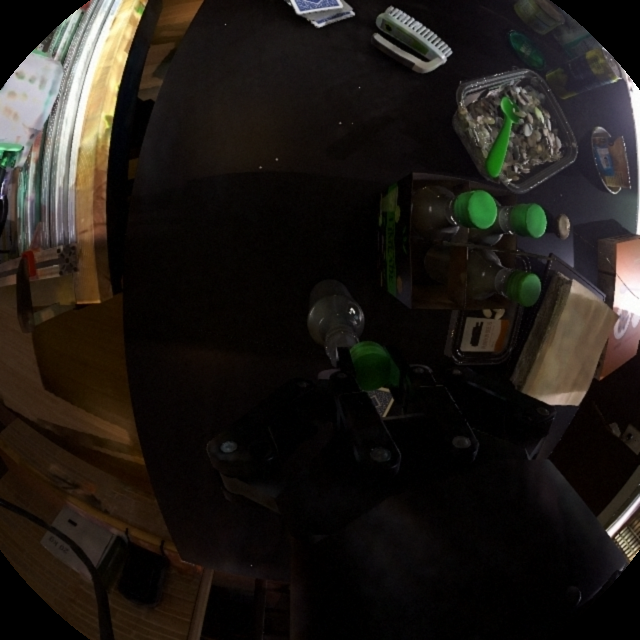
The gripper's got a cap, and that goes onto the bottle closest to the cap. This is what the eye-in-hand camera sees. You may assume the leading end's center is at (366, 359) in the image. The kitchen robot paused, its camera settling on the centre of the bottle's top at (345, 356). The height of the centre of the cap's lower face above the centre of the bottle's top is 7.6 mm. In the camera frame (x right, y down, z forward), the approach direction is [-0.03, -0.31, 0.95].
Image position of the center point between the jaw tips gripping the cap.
(364, 359)
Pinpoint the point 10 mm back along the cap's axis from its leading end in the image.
(369, 366)
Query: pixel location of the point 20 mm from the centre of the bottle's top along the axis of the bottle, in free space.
(348, 371)
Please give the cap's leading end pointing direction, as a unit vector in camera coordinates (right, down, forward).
[-0.02, -0.31, 0.95]
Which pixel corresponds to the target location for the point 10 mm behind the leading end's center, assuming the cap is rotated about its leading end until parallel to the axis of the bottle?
(369, 366)
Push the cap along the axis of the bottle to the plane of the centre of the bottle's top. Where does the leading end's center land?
(363, 354)
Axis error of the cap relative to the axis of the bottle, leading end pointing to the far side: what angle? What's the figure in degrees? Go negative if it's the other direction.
0
